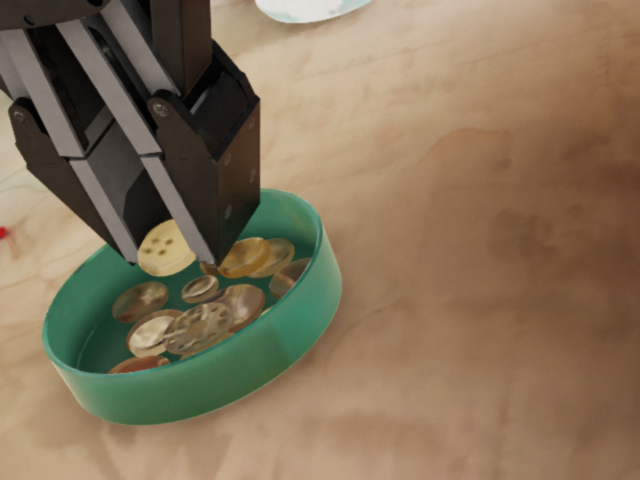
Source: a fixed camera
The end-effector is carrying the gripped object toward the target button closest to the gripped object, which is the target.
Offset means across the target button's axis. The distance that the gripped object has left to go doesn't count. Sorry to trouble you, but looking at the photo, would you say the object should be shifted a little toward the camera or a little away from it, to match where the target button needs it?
away
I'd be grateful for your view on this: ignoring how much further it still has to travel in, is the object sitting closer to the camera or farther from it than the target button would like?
closer
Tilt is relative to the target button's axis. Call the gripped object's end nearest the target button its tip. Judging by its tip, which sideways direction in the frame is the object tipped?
Right
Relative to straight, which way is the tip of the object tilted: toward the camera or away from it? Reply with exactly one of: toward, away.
away
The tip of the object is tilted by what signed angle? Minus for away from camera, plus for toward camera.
-9°
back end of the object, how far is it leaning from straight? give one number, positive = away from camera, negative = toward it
-9°
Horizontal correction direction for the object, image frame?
right
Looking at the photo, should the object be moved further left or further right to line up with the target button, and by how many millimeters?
Further right, 6 mm
